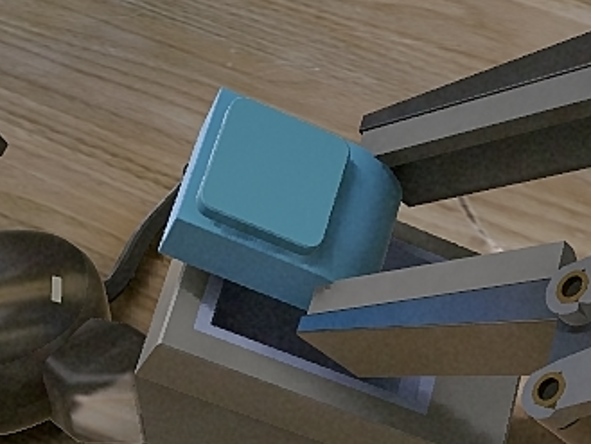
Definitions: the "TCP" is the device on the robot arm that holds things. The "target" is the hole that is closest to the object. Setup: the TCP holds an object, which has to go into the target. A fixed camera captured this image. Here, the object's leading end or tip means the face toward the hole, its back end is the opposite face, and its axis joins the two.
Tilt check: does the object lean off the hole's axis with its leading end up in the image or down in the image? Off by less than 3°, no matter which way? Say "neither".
neither
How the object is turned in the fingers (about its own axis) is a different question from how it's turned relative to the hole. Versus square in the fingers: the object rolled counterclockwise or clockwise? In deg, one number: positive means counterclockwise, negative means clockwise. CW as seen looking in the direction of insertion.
0
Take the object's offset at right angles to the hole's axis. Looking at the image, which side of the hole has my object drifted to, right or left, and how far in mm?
Left, 14.3 mm
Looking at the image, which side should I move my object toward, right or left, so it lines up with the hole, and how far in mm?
Right, 14.3 mm
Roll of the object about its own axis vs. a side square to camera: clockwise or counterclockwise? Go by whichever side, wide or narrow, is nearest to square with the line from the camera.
counterclockwise
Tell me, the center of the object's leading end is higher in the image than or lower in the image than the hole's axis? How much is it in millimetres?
higher, 11.8 mm
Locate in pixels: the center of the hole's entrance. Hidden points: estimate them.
[334, 295]
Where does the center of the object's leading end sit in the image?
[280, 230]
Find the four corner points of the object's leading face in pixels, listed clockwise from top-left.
[201, 128], [395, 209], [360, 332], [157, 252]
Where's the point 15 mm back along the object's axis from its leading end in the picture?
[301, 203]
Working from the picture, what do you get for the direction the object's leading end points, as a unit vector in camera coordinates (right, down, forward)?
[-0.29, 0.24, 0.92]
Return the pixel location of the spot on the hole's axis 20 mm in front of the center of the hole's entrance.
[365, 266]
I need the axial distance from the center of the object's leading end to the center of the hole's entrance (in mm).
5.7 mm
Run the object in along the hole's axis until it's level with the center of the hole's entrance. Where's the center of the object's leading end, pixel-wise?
[273, 239]
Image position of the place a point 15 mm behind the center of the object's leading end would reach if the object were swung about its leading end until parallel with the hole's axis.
[302, 204]
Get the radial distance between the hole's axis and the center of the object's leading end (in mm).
18.6 mm
